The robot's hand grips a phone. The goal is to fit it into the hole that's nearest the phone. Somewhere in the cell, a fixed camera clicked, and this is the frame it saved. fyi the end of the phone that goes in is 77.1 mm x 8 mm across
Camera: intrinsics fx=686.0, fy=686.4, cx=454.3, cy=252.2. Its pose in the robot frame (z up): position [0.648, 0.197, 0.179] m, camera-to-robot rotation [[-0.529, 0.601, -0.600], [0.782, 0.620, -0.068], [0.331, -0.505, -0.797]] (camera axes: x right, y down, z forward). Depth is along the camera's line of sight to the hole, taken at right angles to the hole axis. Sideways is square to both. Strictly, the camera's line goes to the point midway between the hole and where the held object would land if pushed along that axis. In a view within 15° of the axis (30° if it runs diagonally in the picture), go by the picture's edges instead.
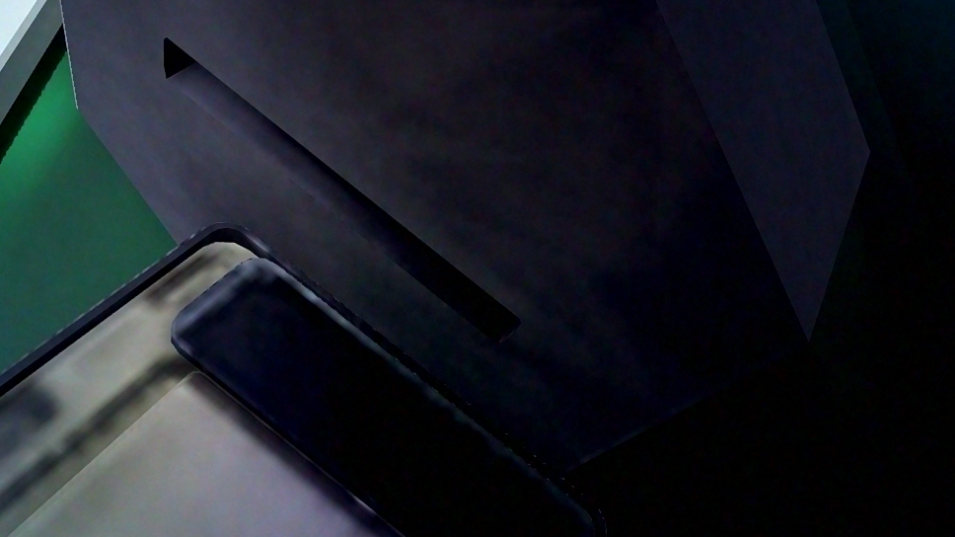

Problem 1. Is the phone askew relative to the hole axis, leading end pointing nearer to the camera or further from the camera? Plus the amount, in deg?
Further, 7 degrees
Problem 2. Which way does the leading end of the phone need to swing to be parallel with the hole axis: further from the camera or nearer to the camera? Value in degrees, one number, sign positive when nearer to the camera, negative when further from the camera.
7
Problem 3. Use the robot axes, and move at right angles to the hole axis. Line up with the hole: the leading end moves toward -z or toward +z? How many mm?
+z, 0.6 mm
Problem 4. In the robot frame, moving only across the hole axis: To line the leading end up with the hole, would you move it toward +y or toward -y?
-y
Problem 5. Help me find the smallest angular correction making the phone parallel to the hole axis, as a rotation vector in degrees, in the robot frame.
[0, 7, -1]
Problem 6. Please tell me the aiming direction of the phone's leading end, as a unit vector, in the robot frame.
[-0.99, -0.01, -0.11]
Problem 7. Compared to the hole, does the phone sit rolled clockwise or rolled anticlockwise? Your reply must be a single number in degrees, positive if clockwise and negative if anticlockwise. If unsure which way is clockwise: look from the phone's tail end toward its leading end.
0
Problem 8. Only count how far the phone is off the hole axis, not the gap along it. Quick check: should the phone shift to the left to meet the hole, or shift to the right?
It should shift to the left.
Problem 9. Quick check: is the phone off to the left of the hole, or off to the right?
It's off to the right.
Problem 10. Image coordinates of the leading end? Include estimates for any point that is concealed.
[409, 371]
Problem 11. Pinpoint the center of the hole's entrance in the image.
[333, 192]
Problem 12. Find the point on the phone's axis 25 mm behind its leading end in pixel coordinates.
[311, 496]
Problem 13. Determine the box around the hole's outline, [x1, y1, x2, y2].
[163, 34, 523, 346]
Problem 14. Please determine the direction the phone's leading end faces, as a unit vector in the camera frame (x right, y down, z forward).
[0.48, -0.55, 0.69]
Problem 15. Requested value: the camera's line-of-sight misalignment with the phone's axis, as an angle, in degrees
56 degrees
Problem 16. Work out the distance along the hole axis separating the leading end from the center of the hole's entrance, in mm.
17.3 mm
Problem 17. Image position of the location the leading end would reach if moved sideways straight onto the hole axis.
[265, 251]
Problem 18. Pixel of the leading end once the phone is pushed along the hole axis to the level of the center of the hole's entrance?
[466, 300]
